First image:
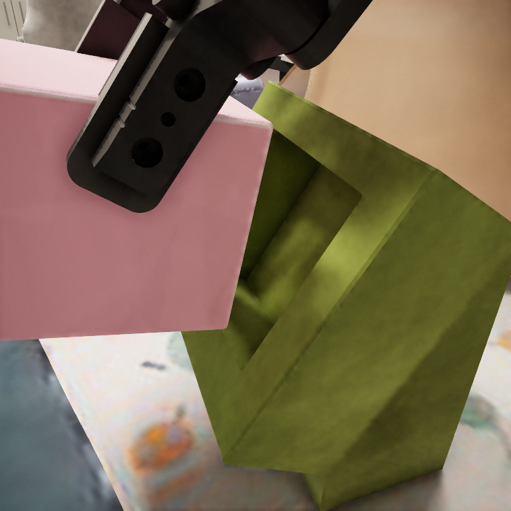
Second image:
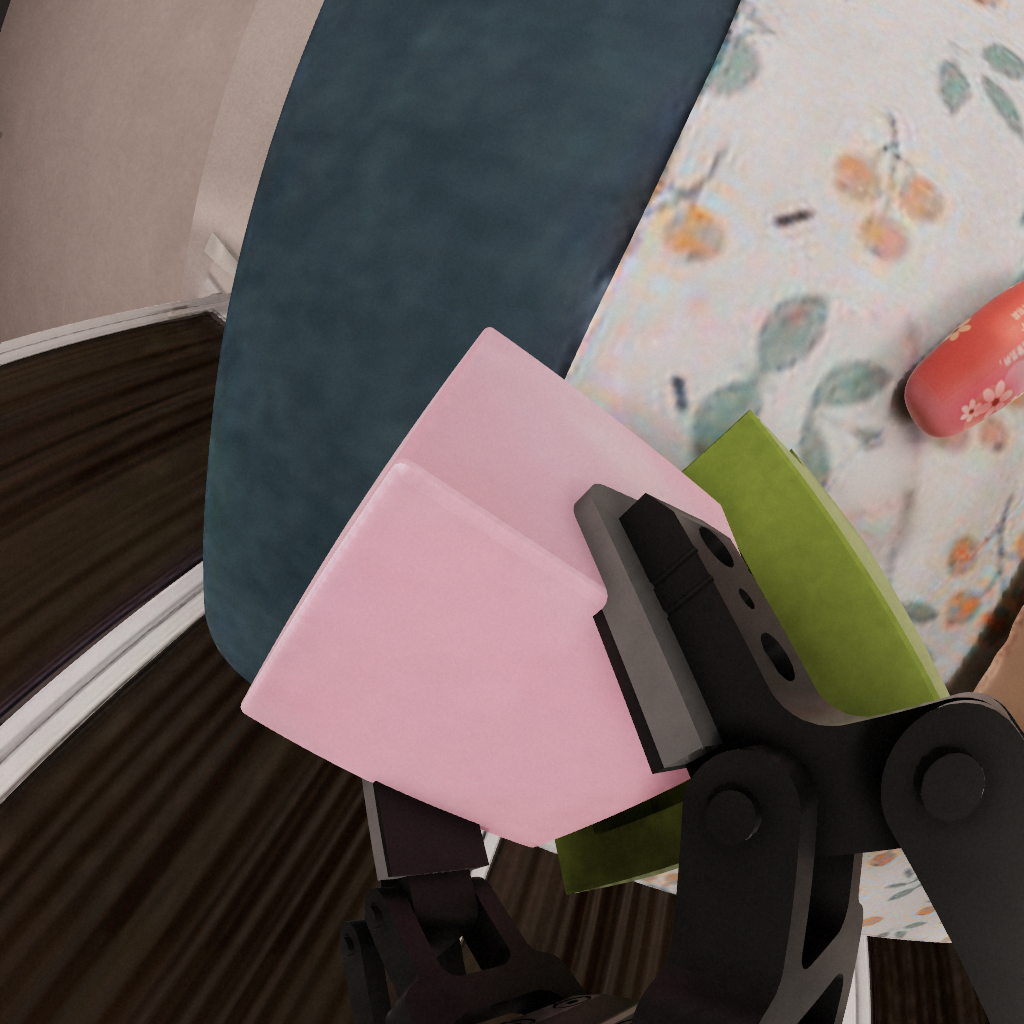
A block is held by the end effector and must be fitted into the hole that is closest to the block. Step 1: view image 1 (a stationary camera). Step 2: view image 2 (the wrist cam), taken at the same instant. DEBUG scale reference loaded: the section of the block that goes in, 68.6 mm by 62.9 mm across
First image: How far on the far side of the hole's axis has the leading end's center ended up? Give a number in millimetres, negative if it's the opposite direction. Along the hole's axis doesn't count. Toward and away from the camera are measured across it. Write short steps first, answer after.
The first image: leading end at (211, 191), hole at (257, 234)
The second image: leading end at (636, 679), hole at (661, 681)
Let g be the gap along the axis, d the offset away from the first image's camera, and s the offset downward in the first image
s ≈ -6.8 mm
In the first image it looks 19.7 mm out along the axis: 0.86 g + 0.51 d + 0.01 s = 19.7
In the second image it looks 5.5 mm out along the axis: 0.59 g - 0.49 d + 0.64 s = 5.5
Solving: g = 20.4 mm, d = 4.4 mm
Answer: 4.4

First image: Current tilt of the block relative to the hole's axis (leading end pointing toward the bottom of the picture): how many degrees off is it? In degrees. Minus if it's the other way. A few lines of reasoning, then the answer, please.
Leading end at (211, 191)
50 mm back along its center line: (45, 180)
If it were straight, that would be at (59, 118)
The difference has a component of 62.1 px toward the bottom of the picture
At about 3.58 px/mm, that's 62.1 / 3.58 = 17.3 mm
Its back end leans asin(17.3 / 50) = 20° that way, so its leading end points toward the top of the picture
Answer: -20

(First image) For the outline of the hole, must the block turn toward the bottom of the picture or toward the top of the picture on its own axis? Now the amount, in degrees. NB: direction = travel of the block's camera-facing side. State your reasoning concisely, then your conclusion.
Across its leading end, its midline runs from (196, 272) to (229, 93)
Matched to the hole, that would run from (196, 271) to (229, 93)
So it's rolled about 1° toward the top of the picture
Answer: 1° down

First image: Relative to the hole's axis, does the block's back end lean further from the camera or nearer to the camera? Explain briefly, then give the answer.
If it were straight, the block would be seen about 67° from end-on
It's seen about 70° from end-on
Its back end leans 70 - 67 = 3° further from the camera, so its leading end points nearer to the camera
Answer: further
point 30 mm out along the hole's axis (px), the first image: (181, 200)
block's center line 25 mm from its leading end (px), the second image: (549, 629)
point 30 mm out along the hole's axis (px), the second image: (583, 664)
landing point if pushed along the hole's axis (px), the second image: (685, 688)
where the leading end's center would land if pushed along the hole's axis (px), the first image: (259, 214)
